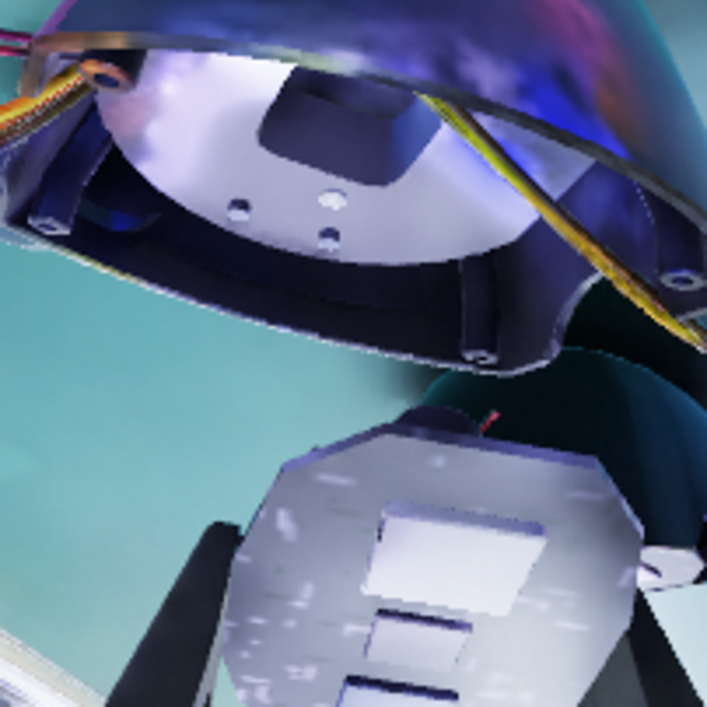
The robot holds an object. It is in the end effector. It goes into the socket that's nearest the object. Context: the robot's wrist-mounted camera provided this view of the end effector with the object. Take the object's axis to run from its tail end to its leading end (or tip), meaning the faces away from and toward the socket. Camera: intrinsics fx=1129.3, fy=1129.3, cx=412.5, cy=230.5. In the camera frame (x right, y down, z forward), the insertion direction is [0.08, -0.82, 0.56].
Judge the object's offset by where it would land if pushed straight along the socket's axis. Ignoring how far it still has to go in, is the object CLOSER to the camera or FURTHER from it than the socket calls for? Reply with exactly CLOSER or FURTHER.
FURTHER
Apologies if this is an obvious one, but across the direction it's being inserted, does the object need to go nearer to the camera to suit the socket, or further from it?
nearer
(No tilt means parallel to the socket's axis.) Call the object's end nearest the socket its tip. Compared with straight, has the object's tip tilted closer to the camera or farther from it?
Farther from the camera.
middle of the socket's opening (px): [348, 128]
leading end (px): [434, 430]
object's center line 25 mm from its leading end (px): [421, 624]
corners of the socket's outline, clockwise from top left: [301, 50], [457, 109], [388, 194], [246, 145]
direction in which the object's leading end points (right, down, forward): [0.07, -0.69, 0.72]
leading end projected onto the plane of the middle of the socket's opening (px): [453, 191]
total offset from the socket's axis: 18.6 mm
